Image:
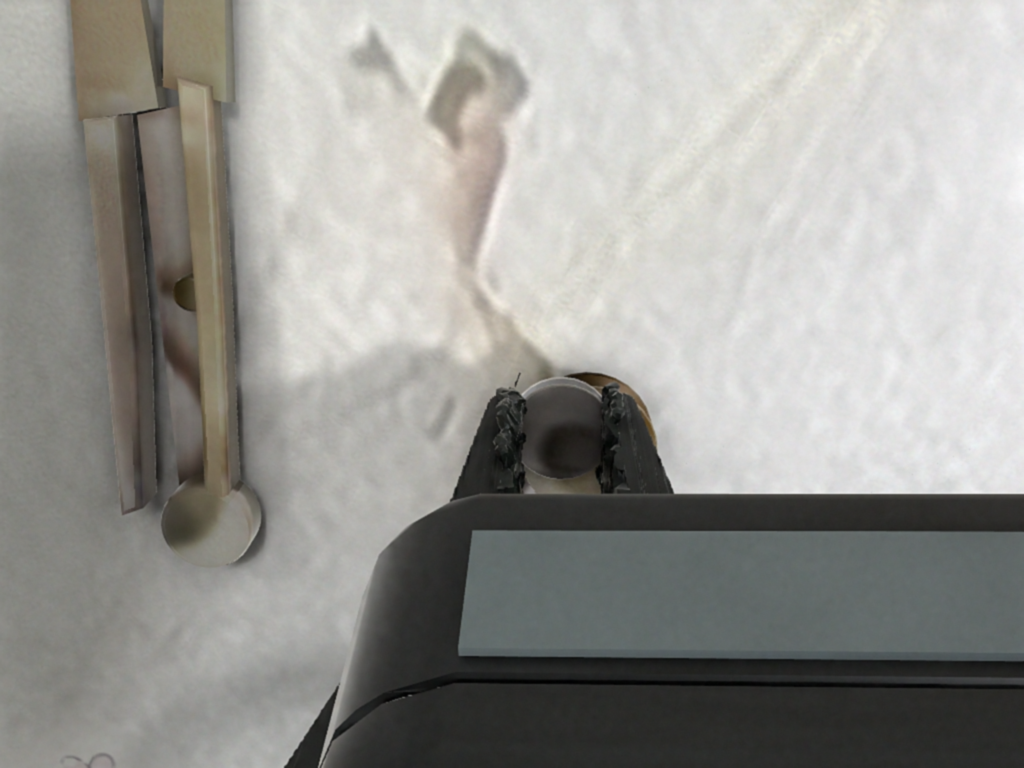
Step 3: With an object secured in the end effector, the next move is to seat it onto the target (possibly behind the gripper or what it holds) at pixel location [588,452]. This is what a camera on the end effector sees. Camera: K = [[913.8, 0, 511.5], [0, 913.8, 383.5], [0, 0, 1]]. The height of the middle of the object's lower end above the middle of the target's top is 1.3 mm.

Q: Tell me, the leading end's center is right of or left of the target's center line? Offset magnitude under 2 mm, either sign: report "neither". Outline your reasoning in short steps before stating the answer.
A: Leading end at [561, 423], target at [588, 452]
Gap along the axis ≈ 1.3 mm
Pushed straight on, it lands at [560, 420]
Its miss has a component of 24.2 px left
Scale that way ≈ 5.89 px/mm
Offset = 24.2 / 5.89 = 4.1 mm
Answer: Left
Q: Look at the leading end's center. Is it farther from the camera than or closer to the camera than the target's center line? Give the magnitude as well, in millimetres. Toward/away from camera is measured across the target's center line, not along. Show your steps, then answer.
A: Leading end at [561, 423], target at [588, 452]
Gap along the axis ≈ 1.3 mm
Pushed straight on, it lands at [560, 420]
Its miss has a component of 34.4 px closer to the camera
Scale that way ≈ 5.46 px/mm
Offset = 34.4 / 5.46 = 6.3 mm
Answer: 6.3 mm closer
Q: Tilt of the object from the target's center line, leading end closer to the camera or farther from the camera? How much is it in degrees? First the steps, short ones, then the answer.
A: Leading end at [561, 423]
10 mm back along its center line: [561, 448]
If it were straight, that would be at [562, 446]
The difference has a component of 1.8 px farther from the camera
At about 5.87 px/mm, that's 1.8 / 5.87 = 0.3 mm
Its tail end leans asin(0.3 / 10) = 2° that way, so its leading end points closer to the camera
Answer: 2 degrees closer
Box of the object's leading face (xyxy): [511, 376, 611, 469]
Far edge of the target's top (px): [594, 515]
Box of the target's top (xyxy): [520, 387, 657, 514]
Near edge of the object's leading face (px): [555, 376]
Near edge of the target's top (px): [581, 387]
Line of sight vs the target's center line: 23 degrees
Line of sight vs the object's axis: 23 degrees
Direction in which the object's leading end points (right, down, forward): [0.04, -0.35, 0.94]
